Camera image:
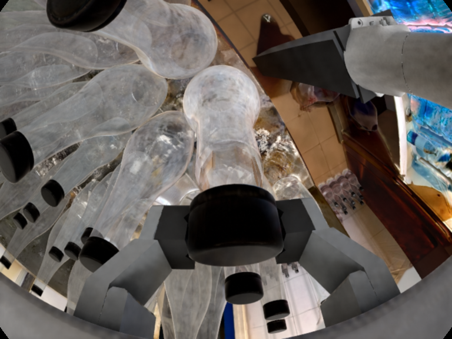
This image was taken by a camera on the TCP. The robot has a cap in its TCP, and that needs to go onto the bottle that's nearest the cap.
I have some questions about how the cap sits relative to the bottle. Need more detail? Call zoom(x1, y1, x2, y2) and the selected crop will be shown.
zoom(150, 150, 300, 300)
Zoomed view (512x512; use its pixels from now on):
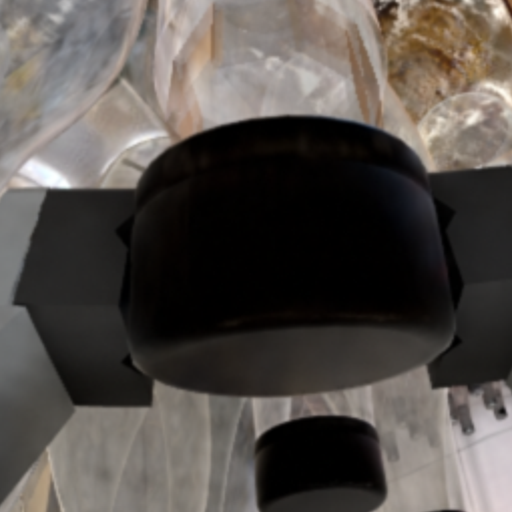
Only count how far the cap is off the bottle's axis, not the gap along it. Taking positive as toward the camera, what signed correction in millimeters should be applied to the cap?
+3.0 mm
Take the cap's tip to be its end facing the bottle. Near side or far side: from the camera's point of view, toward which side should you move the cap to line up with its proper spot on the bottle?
Near side
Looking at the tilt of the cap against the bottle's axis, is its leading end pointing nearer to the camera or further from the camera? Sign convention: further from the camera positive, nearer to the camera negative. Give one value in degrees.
-19
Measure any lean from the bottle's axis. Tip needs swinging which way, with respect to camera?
Away from the camera.
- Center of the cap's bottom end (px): (282, 200)
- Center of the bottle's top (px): (278, 139)
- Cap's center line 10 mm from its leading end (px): (288, 291)
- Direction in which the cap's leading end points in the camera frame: [-0.04, -0.76, 0.65]
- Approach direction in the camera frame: [-0.04, -0.50, 0.87]
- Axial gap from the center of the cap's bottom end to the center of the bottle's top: 6.6 mm
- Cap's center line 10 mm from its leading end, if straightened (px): (289, 272)
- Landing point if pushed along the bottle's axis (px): (278, 161)
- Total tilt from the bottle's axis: 19 deg
